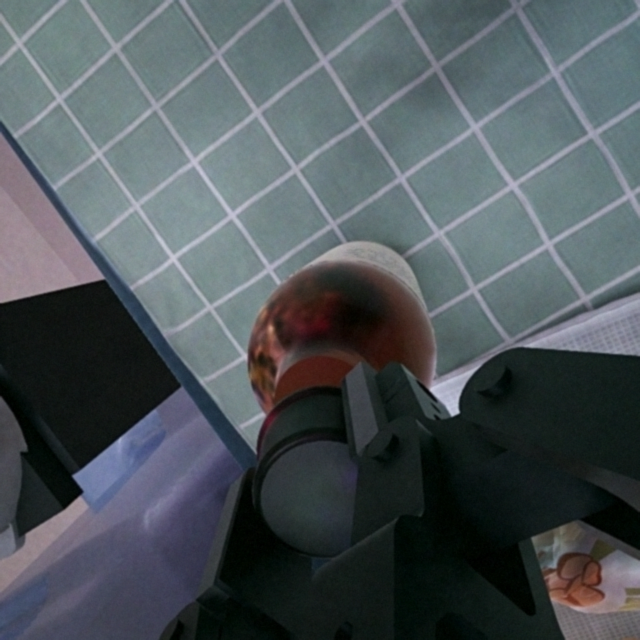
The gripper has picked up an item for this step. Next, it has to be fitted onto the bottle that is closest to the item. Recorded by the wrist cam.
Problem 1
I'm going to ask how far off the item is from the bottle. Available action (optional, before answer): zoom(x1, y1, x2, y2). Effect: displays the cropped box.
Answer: zoom(140, 260, 440, 560)
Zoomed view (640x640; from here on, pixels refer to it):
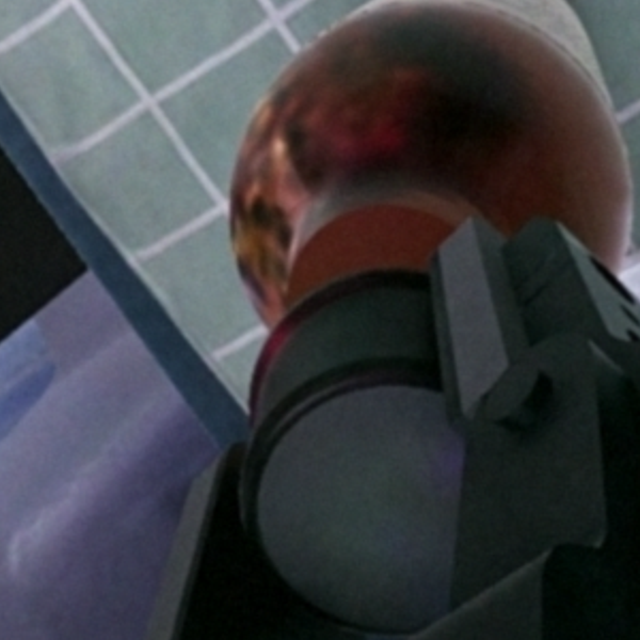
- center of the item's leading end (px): [395, 402]
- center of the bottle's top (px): [391, 309]
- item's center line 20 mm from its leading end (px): [395, 505]
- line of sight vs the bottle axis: 24°
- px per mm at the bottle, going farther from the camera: 7.7
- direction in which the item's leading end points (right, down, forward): [0.01, -0.24, 0.97]

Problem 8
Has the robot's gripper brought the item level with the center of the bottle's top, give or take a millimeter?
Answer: no
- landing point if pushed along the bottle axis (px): [403, 373]

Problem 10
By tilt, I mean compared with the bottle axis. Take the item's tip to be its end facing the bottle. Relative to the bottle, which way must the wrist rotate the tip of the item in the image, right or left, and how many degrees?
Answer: Right, 8 degrees

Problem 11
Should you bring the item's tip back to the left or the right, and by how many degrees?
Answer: The right, 8°

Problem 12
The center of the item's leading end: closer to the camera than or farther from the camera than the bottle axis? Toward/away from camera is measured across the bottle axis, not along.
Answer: farther

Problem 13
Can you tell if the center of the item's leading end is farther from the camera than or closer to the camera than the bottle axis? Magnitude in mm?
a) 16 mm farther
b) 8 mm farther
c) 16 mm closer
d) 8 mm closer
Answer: b
